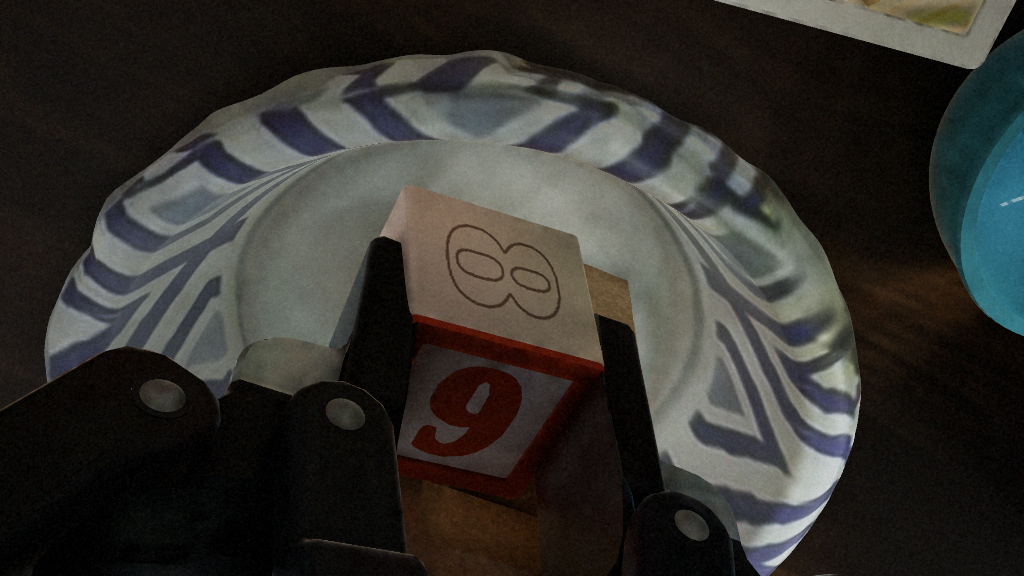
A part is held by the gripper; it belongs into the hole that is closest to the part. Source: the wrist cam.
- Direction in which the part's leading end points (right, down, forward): [-0.42, 0.70, 0.58]
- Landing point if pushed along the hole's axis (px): (414, 425)

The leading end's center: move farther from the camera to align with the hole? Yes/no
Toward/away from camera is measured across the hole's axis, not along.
No

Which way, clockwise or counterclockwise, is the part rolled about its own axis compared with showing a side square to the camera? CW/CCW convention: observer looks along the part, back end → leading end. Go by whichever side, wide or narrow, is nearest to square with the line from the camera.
Counterclockwise

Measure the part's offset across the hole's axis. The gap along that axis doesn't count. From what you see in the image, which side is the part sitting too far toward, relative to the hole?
The left

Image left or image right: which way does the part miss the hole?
Image left
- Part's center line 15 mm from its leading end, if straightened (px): (463, 334)
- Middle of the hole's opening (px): (514, 490)
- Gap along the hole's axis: 4.1 mm

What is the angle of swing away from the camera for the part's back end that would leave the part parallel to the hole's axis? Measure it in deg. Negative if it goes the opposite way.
4.6

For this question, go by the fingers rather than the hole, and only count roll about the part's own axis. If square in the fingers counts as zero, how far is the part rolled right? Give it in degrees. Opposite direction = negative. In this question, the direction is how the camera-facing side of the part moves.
7.6

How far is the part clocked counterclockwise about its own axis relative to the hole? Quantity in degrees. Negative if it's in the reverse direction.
8.3

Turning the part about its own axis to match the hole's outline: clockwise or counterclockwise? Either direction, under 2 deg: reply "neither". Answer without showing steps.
Clockwise
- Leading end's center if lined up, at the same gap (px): (525, 473)
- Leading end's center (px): (424, 406)
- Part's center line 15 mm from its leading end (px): (463, 340)

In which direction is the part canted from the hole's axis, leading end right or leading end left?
Left

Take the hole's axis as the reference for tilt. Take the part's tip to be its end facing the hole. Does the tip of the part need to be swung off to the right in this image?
Yes.
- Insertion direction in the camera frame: [-0.42, 0.75, 0.51]
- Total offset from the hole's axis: 18.4 mm
